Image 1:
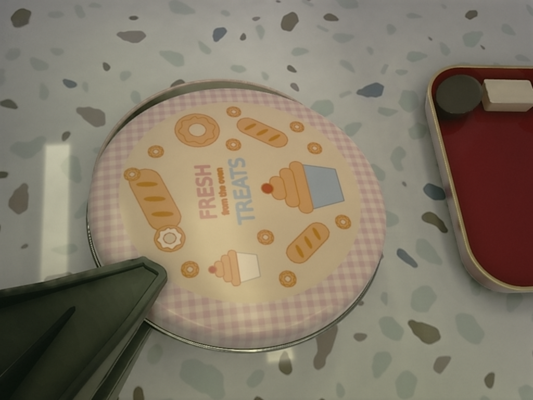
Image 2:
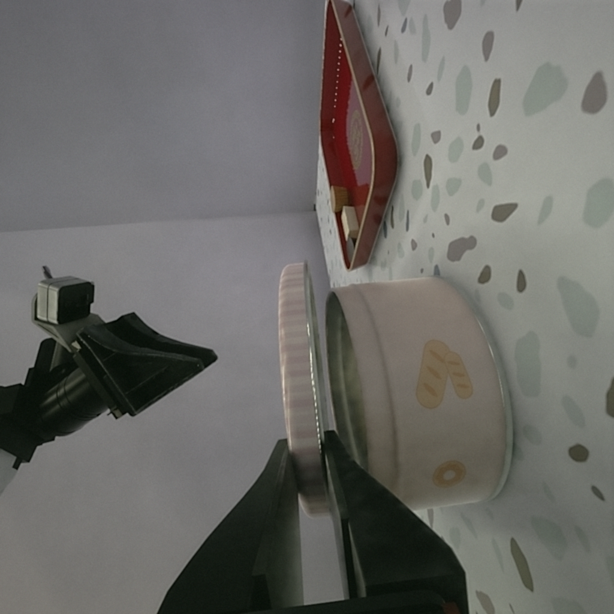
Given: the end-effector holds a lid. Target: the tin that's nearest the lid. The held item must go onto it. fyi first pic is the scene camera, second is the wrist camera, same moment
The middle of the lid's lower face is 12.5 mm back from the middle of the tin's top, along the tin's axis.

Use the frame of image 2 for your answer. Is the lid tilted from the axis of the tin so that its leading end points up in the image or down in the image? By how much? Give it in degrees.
Down, 1°

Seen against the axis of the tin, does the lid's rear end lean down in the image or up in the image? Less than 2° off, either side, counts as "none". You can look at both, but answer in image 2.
none

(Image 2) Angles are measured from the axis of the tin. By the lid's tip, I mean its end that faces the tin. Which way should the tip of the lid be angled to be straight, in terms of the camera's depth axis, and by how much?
Away from the camera, 7°

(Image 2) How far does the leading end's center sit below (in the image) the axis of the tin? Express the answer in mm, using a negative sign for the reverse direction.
-9

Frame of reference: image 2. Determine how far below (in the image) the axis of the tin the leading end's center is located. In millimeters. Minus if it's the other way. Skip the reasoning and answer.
-9

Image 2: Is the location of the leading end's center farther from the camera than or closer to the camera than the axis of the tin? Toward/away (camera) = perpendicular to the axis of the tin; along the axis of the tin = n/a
Closer

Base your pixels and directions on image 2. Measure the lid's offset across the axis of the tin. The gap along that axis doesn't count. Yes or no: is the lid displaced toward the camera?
Yes

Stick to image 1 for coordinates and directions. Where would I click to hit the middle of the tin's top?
(226, 181)

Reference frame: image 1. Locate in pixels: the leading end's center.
(239, 210)

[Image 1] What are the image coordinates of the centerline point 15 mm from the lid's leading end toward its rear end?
(243, 192)

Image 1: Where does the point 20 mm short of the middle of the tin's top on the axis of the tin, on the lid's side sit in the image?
(228, 161)

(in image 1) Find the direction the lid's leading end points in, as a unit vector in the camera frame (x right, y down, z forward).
[-0.14, 0.56, 0.82]

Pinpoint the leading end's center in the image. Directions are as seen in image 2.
(322, 379)

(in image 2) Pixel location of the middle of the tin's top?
(340, 393)

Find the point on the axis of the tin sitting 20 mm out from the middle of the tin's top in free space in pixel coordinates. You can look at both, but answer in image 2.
(309, 397)

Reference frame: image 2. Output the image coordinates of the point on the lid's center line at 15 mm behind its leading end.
(296, 382)

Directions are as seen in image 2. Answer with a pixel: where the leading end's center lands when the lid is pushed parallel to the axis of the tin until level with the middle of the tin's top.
(343, 377)

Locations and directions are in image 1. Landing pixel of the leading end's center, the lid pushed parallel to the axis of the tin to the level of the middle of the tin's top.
(238, 221)

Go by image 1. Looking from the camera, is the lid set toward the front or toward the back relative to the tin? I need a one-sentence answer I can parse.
It is set toward the front.
